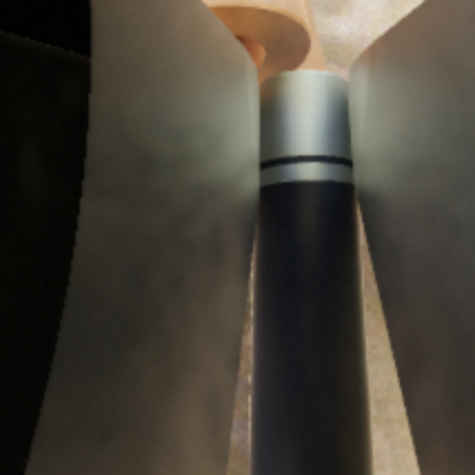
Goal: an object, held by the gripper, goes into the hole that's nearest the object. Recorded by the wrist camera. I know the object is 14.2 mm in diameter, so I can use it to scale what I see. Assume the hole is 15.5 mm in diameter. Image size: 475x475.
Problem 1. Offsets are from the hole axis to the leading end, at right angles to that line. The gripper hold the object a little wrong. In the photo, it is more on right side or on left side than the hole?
Right side
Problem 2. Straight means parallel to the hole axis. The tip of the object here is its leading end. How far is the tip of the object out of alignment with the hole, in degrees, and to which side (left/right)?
11 degrees, right
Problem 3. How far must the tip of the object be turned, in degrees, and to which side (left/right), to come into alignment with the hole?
11 degrees, left
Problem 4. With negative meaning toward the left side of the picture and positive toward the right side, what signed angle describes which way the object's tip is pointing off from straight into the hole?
+11°
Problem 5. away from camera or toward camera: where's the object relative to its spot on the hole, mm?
away from camera, 4.5 mm
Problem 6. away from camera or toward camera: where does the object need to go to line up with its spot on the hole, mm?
toward camera, 4.5 mm
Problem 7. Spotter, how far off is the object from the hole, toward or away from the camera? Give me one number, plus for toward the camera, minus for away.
-4.5 mm
